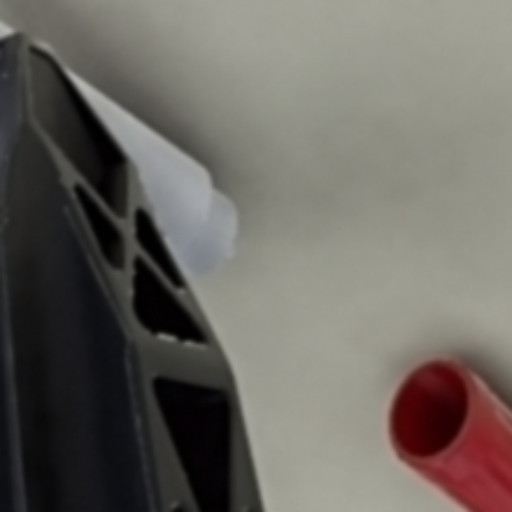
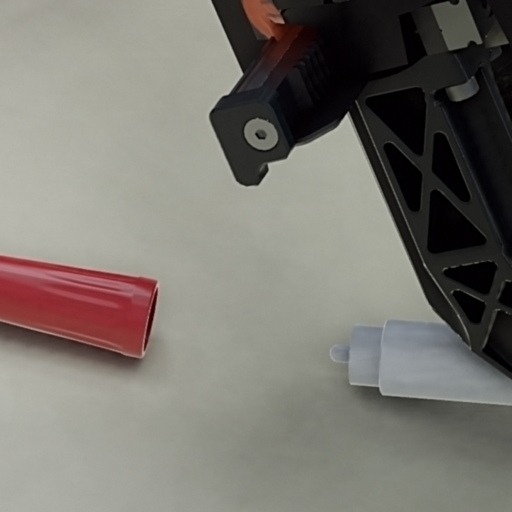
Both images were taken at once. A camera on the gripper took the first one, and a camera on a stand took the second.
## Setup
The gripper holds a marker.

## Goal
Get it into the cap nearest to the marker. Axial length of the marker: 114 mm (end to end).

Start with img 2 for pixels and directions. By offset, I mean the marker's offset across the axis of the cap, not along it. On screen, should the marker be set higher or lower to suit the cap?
lower
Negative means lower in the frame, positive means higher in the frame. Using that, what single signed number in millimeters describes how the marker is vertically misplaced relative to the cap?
+0.9 mm
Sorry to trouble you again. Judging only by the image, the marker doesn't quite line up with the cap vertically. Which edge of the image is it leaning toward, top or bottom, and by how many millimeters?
Top, 0.9 mm
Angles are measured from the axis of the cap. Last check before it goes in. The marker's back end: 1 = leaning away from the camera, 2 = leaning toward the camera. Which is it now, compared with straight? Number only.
2
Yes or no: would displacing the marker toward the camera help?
Yes
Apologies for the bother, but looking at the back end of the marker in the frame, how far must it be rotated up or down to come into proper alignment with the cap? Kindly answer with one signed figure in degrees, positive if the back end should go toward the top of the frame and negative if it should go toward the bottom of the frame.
-7°
